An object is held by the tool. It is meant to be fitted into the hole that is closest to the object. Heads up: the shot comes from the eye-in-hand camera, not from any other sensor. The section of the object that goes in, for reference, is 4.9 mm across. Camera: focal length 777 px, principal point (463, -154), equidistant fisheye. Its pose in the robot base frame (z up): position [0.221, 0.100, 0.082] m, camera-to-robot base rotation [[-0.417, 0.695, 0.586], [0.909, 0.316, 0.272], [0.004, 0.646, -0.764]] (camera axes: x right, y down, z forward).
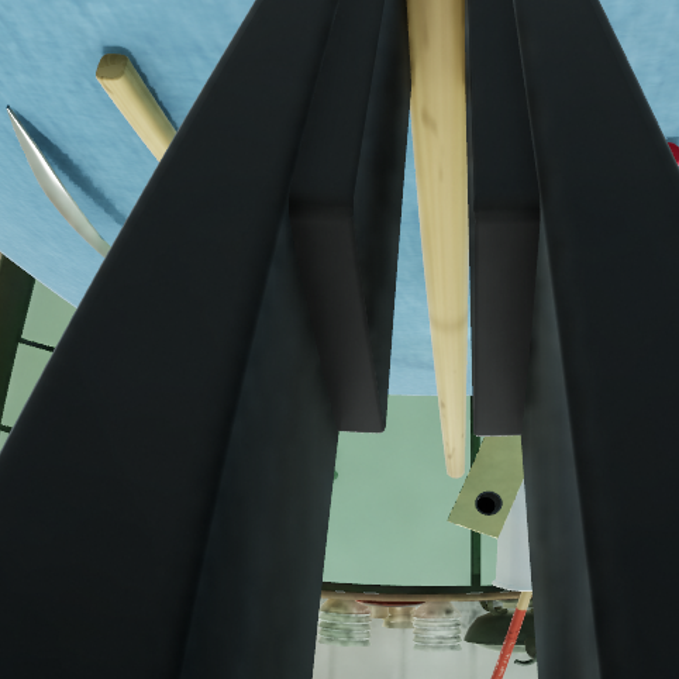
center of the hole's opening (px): (488, 503)
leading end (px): (455, 471)
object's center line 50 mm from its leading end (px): (451, 382)
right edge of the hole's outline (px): (500, 503)
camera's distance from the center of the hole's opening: 22.2 cm
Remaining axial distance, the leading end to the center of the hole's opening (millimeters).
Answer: Can't tell exactly from nearly end-on: about 22 to 45 mm. A look from the side would help.
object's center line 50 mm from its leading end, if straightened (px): (452, 453)
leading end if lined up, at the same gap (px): (492, 500)
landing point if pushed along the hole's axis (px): (457, 478)
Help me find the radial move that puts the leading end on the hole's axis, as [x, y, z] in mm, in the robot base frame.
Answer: [-3.3, 7.3, 7.1]
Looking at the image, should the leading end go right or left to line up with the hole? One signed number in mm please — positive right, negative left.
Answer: 8
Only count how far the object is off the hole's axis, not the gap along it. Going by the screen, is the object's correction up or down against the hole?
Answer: The correction is down on the screen.
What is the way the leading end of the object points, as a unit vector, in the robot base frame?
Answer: [0.87, 0.41, 0.27]
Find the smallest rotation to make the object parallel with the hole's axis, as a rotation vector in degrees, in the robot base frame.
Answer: [-6, 14, 0]
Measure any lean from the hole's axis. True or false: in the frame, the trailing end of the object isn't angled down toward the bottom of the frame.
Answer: True
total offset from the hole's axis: 11 mm
